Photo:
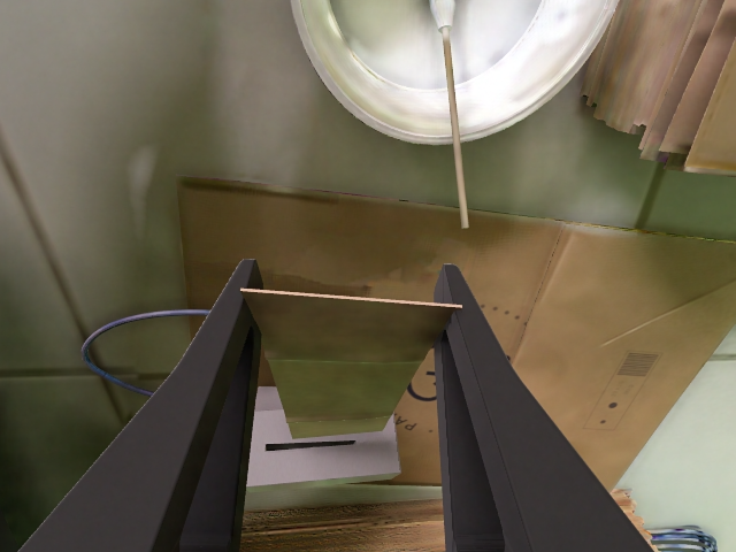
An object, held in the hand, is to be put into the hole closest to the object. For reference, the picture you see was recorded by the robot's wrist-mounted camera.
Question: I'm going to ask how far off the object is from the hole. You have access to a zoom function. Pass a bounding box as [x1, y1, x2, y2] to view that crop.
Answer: [230, 250, 450, 470]
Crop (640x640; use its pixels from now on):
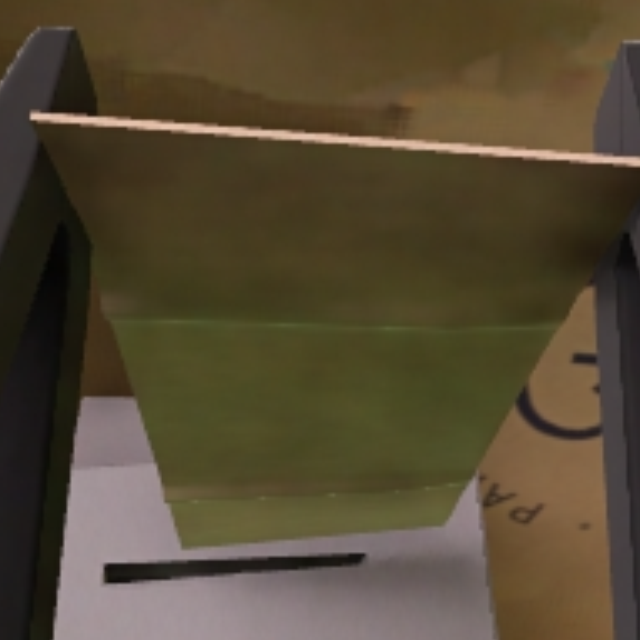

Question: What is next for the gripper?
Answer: Tilt the object's tail end 4 degrees right, pivoting on its leading end. Shift the object 12.6 mm left and 2.0 mm down in the image. Then push it straight in.
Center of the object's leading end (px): x=314, y=535
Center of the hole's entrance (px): x=236, y=564
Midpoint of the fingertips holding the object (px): x=349, y=71
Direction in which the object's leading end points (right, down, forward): [-0.07, 0.48, 0.88]

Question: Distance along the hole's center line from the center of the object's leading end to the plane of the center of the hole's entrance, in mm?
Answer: Unclear from nearly end-on: roughly 7 to 35 mm. A look from the side would help.
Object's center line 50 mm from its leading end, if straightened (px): x=344, y=466
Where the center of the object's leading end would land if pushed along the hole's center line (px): x=307, y=554
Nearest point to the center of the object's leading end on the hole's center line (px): x=240, y=546
